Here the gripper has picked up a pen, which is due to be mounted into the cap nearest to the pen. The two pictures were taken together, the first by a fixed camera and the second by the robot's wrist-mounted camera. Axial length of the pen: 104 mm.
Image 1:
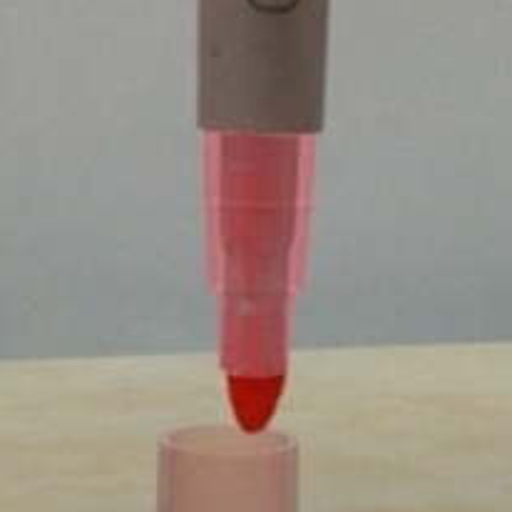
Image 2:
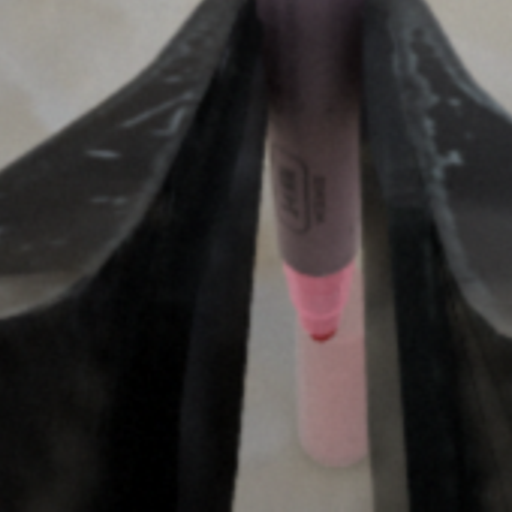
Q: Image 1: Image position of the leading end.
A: (252, 434)

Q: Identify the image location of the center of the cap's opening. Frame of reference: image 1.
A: (228, 438)

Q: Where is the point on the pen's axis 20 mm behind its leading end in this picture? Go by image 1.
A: (258, 202)

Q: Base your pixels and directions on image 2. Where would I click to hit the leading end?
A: (320, 335)

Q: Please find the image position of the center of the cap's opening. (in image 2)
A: (338, 302)

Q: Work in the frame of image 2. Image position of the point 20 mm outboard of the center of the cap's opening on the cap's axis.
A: (338, 228)

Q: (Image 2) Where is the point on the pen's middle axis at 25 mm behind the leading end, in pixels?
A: (318, 243)

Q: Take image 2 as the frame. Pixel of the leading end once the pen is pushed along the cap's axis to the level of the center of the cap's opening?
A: (320, 340)

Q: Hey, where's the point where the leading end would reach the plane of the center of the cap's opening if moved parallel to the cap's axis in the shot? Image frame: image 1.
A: (251, 454)

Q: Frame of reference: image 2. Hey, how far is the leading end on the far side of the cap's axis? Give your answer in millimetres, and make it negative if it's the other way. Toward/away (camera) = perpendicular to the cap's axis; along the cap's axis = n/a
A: -5.7

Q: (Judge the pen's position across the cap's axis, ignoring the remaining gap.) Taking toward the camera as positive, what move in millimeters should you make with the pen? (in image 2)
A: -5.7 mm

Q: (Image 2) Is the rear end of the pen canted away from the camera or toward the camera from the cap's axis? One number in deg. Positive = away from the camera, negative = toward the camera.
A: -1
